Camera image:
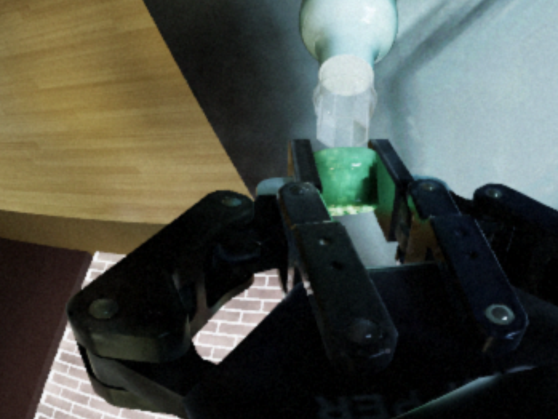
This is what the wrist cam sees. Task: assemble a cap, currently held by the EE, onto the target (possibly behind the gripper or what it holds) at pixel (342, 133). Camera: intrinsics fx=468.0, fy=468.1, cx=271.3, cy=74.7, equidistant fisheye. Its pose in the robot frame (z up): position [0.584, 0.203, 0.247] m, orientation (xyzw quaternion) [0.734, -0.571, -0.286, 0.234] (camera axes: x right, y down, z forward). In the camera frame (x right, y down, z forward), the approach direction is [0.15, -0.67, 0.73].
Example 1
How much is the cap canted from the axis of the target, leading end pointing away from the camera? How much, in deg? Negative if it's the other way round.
-24

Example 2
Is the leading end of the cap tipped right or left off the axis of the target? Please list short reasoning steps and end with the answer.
Leading end at [340, 155]
10 mm back along its center line: [342, 183]
If it were straight, that would be at [338, 178]
The difference has a component of 3.9 px right
At about 2.9 px/mm, that's 3.9 / 2.9 = 1.3 mm
Its rear end leans asin(1.3 / 10) = 7° that way, so its leading end points left
Final answer: Left

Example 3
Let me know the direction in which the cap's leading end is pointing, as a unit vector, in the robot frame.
[0.35, 0.23, -0.91]

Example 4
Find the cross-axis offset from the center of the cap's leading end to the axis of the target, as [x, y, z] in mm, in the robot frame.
[-0.2, -0.3, 0.0]

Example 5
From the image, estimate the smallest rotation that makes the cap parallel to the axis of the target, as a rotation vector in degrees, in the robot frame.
[-14, 21, 0]

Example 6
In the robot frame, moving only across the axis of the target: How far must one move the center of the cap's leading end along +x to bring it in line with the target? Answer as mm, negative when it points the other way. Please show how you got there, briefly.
Move right ≈ 0.2 mm, along [0.25, -0.97, 0.00]
Move farther from the camera ≈ 0.3 mm, along [-0.97, -0.25, 0.00]
x: 0.2 × 0.25 + 0.3 × -0.97 = -0.2 mm
Final answer: -0.2
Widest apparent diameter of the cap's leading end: 71 px
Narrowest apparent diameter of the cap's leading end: 17 px
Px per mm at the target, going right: 2.7
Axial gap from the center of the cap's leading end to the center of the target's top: 11.0 mm
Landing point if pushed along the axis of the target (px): [342, 132]
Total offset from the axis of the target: 0.4 mm
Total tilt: 25°
